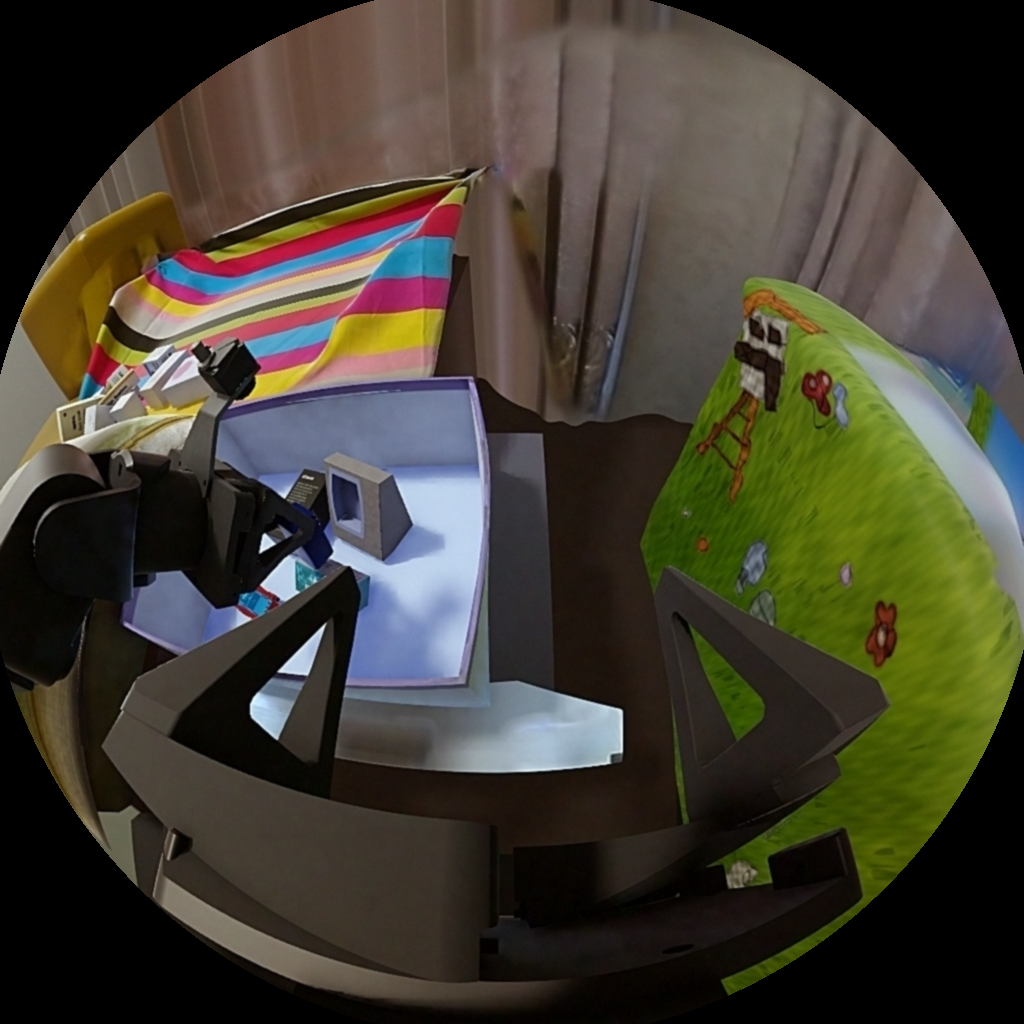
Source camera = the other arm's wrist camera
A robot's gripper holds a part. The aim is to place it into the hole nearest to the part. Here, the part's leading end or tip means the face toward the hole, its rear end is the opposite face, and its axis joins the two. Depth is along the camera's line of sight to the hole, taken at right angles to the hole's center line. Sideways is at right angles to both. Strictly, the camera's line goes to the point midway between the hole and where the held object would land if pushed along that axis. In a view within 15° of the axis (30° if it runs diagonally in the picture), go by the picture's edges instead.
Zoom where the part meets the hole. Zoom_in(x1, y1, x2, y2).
zoom_in(270, 440, 410, 580)
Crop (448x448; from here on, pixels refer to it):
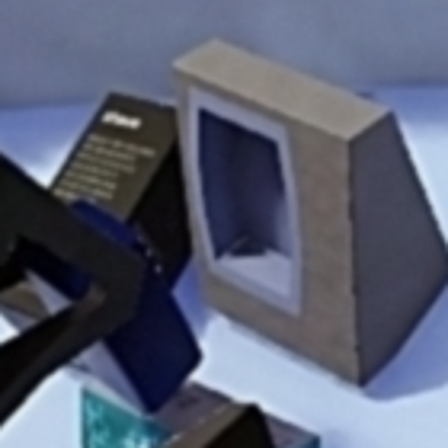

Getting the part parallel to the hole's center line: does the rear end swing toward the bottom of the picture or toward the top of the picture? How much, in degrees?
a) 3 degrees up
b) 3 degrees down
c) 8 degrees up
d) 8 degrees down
c

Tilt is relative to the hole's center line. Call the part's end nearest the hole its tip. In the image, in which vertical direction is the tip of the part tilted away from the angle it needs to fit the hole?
Up

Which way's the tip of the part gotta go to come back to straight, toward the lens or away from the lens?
Away

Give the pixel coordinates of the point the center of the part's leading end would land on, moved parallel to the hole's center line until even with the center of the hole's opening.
[249, 201]

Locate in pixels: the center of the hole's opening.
[243, 205]

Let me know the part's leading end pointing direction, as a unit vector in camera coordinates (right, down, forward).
[0.46, -0.66, 0.60]

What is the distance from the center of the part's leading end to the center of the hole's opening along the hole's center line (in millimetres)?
42 mm

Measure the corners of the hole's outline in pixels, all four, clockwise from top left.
[192, 103], [283, 144], [295, 302], [209, 258]

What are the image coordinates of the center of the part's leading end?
[144, 278]
